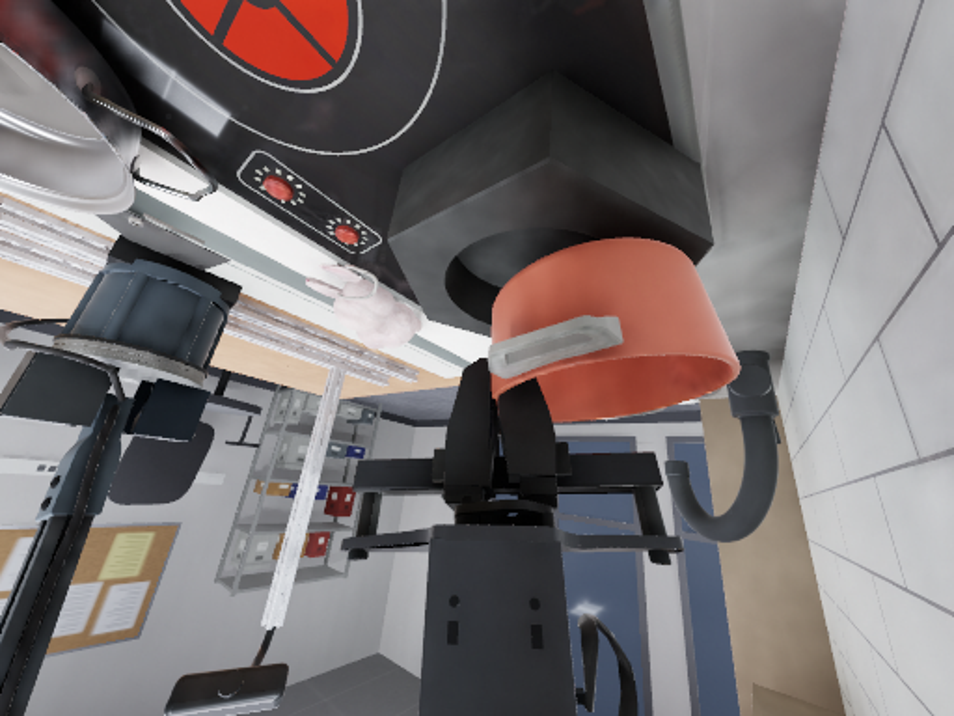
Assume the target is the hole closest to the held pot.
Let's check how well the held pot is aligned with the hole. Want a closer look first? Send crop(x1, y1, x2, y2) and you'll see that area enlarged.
crop(240, 0, 830, 590)
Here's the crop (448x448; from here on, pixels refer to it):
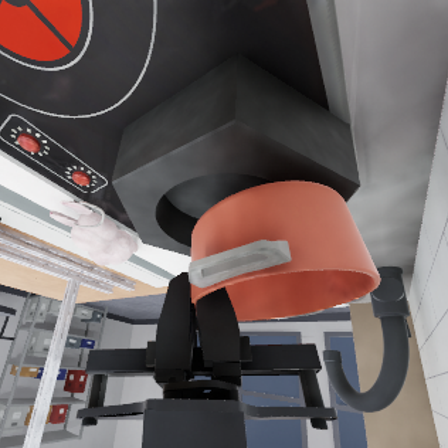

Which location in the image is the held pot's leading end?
(261, 227)

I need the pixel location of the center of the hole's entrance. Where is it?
(223, 222)

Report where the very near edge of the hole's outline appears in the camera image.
(218, 173)

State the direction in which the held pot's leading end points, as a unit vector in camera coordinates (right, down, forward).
[-0.05, -0.92, 0.38]

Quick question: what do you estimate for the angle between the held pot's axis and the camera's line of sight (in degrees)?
60 degrees

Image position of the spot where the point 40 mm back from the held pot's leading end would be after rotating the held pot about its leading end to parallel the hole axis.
(262, 296)

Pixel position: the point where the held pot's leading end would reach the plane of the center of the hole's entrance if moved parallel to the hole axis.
(261, 217)

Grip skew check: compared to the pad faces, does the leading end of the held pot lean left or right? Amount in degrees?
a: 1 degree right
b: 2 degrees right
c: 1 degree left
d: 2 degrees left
d

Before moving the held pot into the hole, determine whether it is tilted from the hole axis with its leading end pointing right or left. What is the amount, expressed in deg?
Left, 9 degrees

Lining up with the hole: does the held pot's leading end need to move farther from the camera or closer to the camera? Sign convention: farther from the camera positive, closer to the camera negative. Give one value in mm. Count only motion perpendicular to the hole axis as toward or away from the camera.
5.1

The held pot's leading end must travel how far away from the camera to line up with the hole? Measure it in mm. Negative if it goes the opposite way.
5.1
